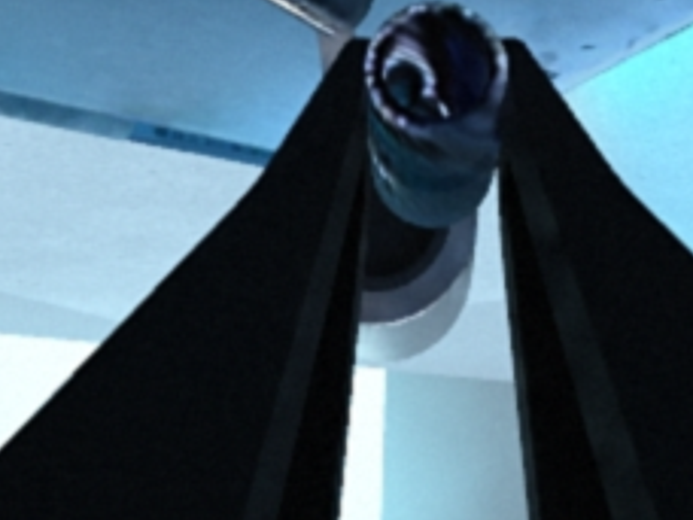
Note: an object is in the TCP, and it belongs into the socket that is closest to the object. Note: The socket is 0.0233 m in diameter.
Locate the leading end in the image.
[433, 161]
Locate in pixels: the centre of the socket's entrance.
[379, 210]
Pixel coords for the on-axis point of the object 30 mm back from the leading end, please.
[436, 71]
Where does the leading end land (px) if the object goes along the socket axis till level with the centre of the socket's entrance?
[434, 249]
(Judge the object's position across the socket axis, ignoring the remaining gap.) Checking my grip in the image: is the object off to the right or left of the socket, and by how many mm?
Right, 9.8 mm
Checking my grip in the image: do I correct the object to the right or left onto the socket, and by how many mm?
Left, 9.8 mm
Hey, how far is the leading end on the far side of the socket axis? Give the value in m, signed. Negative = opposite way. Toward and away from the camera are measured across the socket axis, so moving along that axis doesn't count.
-0.0086
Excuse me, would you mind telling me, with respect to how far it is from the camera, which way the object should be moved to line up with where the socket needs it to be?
Farther from the camera
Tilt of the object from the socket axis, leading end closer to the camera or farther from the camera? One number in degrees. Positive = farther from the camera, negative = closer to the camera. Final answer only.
0
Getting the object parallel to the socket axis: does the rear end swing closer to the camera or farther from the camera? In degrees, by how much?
0°
